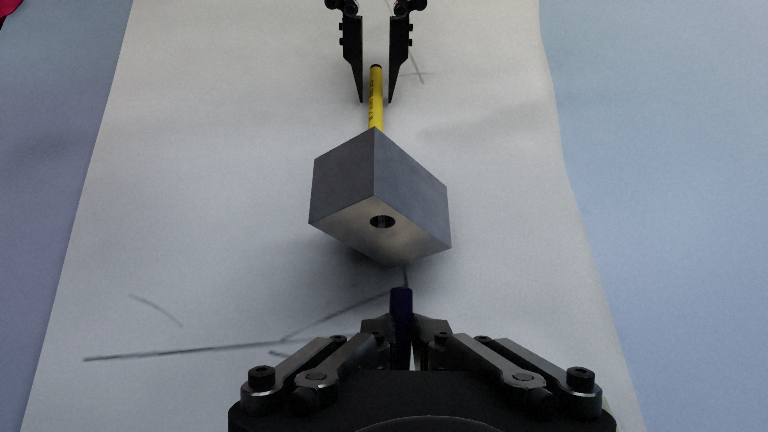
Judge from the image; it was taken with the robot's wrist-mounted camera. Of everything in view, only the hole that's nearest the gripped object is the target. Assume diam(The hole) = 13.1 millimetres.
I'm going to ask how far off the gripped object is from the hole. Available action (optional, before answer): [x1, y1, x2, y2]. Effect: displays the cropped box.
[290, 190, 500, 400]
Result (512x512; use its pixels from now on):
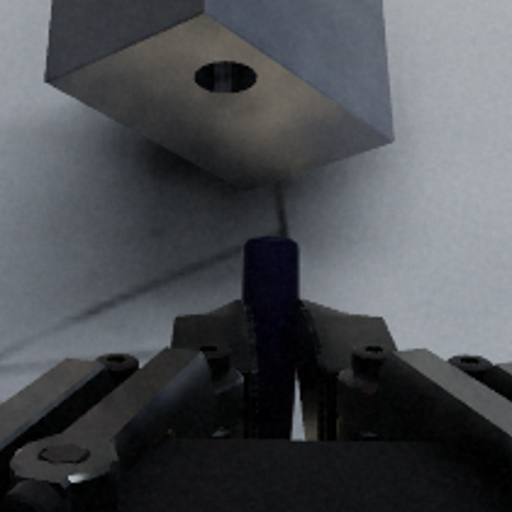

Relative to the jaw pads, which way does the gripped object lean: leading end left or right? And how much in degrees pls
Right, 1°

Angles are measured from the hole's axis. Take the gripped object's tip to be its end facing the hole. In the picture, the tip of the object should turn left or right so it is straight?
left

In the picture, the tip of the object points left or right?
right

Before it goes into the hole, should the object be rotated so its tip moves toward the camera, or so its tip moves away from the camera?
It should be rotated so its tip moves away from the camera.

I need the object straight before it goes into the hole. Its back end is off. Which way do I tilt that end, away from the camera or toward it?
Toward the camera.

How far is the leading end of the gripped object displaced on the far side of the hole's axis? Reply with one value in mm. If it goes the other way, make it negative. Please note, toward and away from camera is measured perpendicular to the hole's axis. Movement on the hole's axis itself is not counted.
5.9

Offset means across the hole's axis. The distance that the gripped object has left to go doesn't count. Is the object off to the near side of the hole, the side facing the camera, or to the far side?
far

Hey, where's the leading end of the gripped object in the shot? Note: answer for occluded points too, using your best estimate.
[271, 242]

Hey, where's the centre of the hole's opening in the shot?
[225, 77]

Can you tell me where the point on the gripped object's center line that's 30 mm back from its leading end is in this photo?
[269, 401]

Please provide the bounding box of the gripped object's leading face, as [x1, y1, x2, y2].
[242, 236, 299, 248]

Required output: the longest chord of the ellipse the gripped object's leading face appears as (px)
57 px

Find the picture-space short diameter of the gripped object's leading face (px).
12 px

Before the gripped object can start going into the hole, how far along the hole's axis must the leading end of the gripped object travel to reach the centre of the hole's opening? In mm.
34.1 mm

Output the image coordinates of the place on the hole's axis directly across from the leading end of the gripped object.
[225, 231]

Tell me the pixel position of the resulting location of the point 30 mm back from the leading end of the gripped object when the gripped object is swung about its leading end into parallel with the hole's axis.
[274, 396]

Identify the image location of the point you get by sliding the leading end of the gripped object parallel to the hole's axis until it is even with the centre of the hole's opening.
[268, 91]

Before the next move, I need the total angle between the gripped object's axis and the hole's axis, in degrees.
11°
